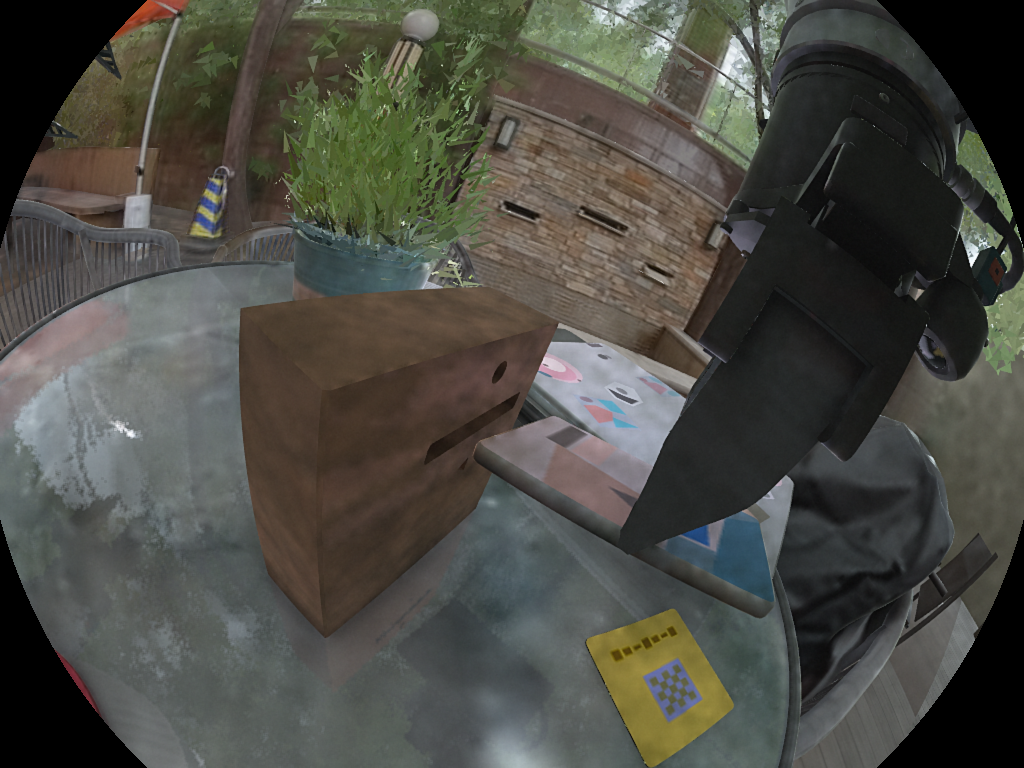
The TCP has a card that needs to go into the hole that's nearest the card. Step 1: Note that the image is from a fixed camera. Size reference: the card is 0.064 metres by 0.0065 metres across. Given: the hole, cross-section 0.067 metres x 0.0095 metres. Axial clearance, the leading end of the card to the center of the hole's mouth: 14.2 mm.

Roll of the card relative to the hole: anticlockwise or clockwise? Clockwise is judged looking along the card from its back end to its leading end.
Clockwise
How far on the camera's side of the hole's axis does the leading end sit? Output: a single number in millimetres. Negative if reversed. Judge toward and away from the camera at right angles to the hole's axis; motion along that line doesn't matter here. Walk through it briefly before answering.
Leading end at (517, 432), hole at (479, 422)
Gap along the axis ≈ 14.2 mm
Pushed straight in, it lands at (488, 413)
Its miss has a component of 2.7 px further from the camera
Scale that way ≈ 0.77 px/mm
Offset = 2.7 / 0.77 = 3.5 mm
So: -3.5
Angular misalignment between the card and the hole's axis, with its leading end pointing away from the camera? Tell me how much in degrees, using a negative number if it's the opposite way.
9
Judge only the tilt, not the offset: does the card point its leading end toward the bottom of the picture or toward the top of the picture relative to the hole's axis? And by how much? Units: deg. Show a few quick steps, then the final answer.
Leading end at (517, 432)
50 mm back along its center line: (630, 494)
If it were straight, that would be at (626, 499)
The difference has a component of 6.2 px toward the top of the picture
At about 2.71 px/mm, that's 6.2 / 2.71 = 2.3 mm
Its back end leans asin(2.3 / 50) = 3° that way, so its leading end points toward the bottom of the picture
So: Down, 3 degrees
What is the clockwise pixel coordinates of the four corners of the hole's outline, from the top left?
(429, 445), (520, 391), (513, 407), (422, 466)
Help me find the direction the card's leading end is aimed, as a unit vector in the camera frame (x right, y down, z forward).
[-0.80, -0.41, 0.44]
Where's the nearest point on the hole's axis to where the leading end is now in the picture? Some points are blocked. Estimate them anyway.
(509, 442)
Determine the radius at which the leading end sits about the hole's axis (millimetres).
6.2 mm
